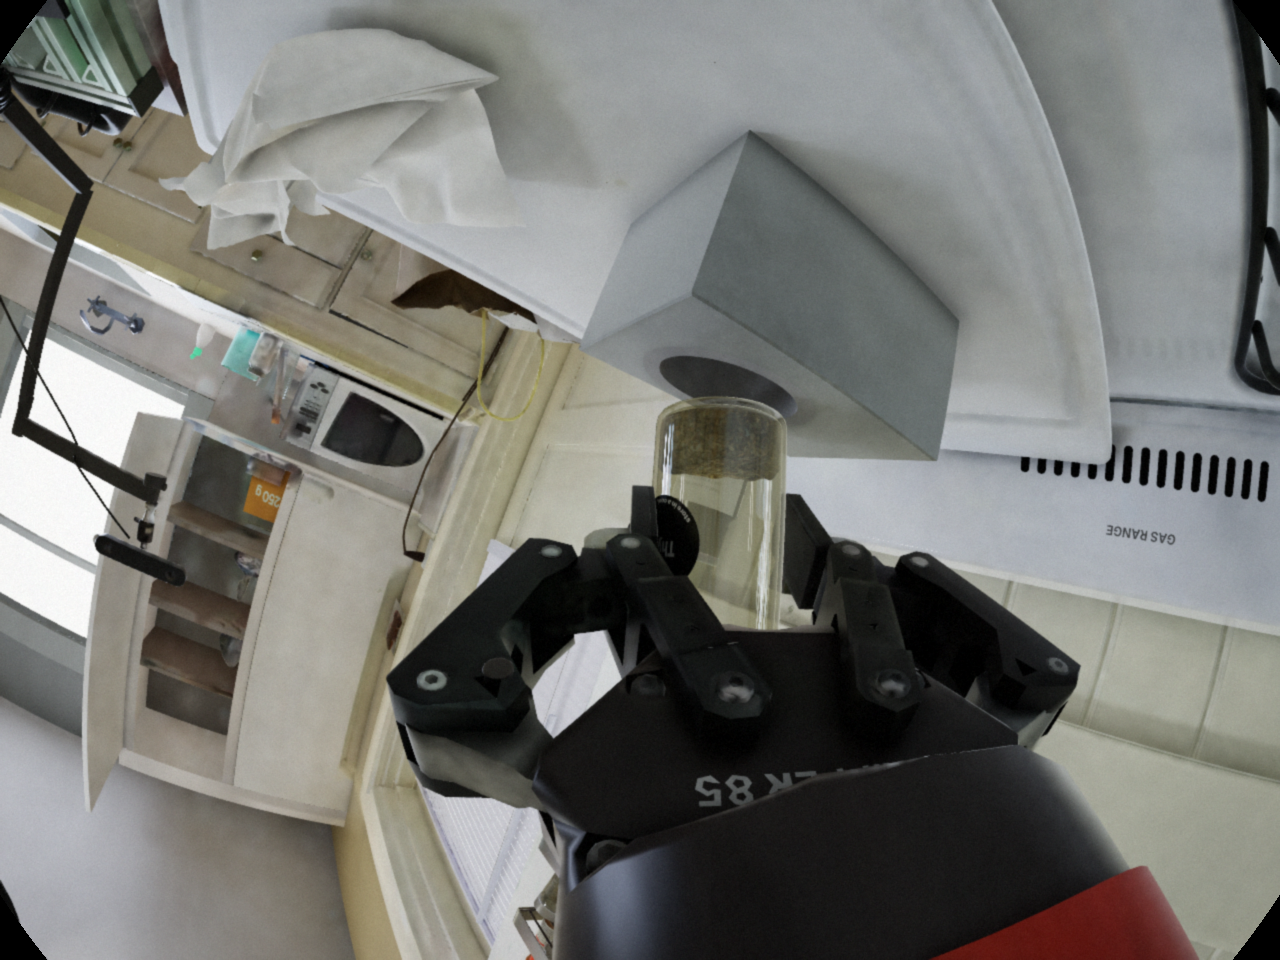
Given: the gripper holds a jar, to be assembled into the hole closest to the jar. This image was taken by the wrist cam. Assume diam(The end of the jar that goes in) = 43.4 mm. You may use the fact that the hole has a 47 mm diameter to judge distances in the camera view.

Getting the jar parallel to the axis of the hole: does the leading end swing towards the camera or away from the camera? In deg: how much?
towards, 2°
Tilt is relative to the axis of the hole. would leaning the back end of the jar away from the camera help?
yes
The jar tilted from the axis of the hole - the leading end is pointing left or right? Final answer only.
left
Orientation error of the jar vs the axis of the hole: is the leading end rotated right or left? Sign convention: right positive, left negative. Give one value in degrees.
-15
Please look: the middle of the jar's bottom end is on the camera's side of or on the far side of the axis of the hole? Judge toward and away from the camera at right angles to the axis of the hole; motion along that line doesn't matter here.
far side
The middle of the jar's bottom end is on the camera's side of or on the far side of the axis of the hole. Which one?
far side
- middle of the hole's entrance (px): (727, 389)
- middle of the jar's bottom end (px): (722, 413)
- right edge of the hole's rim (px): (795, 412)
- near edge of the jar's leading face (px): (727, 393)
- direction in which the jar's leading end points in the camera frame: [0.07, -0.98, 0.16]
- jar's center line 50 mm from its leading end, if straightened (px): (674, 557)
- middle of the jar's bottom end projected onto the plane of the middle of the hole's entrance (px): (727, 395)
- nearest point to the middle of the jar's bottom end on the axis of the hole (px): (721, 408)
